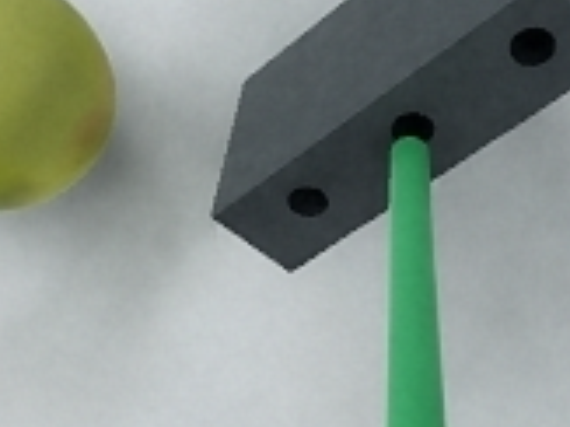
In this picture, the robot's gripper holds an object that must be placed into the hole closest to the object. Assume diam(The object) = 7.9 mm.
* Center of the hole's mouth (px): [412, 129]
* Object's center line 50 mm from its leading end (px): [413, 317]
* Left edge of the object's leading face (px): [390, 153]
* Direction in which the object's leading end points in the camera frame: [0.02, -0.36, 0.93]
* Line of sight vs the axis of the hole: 40 degrees
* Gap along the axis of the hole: 0.65 cm
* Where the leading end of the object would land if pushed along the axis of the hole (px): [409, 133]
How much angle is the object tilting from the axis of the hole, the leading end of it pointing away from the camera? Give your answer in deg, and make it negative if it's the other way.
+12
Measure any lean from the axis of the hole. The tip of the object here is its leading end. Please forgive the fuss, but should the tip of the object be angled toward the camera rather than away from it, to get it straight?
Yes
